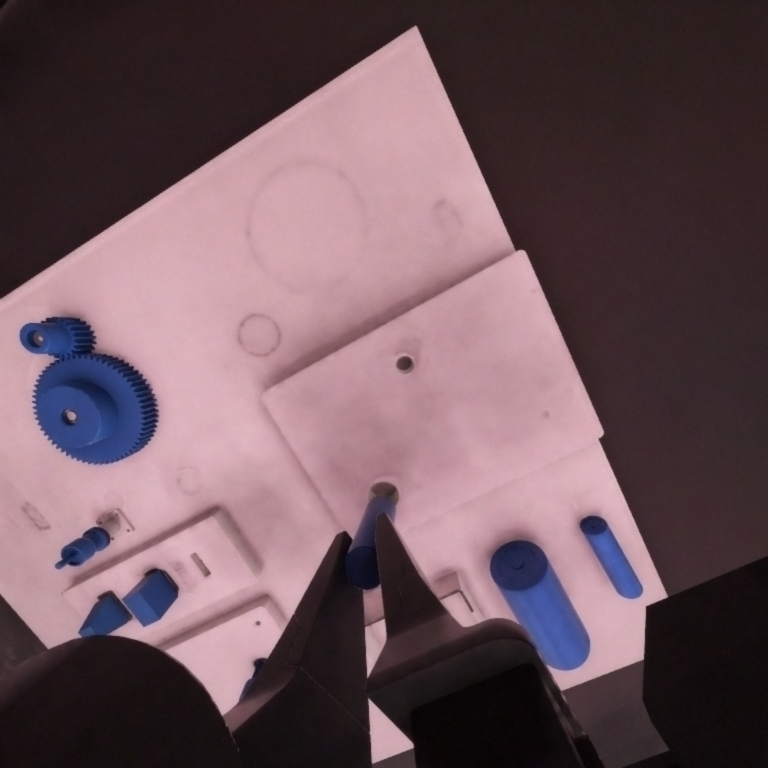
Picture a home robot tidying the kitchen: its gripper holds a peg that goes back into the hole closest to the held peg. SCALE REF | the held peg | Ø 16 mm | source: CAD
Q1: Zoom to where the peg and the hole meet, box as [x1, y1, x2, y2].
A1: [270, 450, 470, 650]
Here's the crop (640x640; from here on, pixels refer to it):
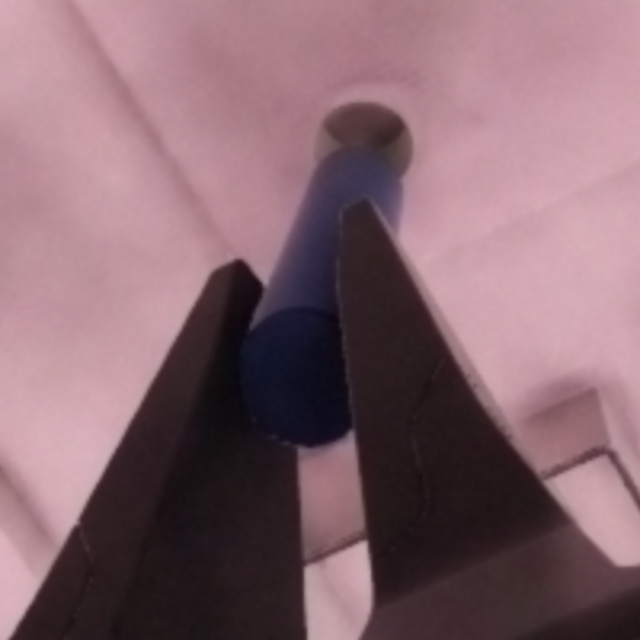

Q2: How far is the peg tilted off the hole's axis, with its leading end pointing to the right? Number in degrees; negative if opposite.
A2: 5

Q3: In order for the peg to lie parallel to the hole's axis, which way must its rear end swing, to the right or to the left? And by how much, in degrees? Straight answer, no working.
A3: 5° right

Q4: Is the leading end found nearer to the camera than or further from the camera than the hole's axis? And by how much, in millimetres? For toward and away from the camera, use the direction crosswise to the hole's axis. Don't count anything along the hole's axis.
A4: 4 mm further

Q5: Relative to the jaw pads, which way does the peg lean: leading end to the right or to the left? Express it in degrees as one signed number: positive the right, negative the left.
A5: 0

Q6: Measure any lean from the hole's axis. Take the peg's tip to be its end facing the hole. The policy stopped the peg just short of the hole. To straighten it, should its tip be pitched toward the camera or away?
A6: Its tip should be pitched toward the camera.

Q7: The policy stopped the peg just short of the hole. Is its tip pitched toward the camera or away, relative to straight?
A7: Its tip is pitched away from the camera.

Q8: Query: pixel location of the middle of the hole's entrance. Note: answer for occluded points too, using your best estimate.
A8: (363, 148)

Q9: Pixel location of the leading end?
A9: (356, 194)

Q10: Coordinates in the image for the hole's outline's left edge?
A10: (312, 145)

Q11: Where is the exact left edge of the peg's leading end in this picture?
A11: (308, 189)

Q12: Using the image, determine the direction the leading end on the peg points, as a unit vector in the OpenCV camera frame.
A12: [0.11, 0.00, 0.99]

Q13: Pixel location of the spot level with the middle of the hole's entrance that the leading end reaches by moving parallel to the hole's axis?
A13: (357, 167)

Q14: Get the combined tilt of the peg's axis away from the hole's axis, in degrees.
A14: 12
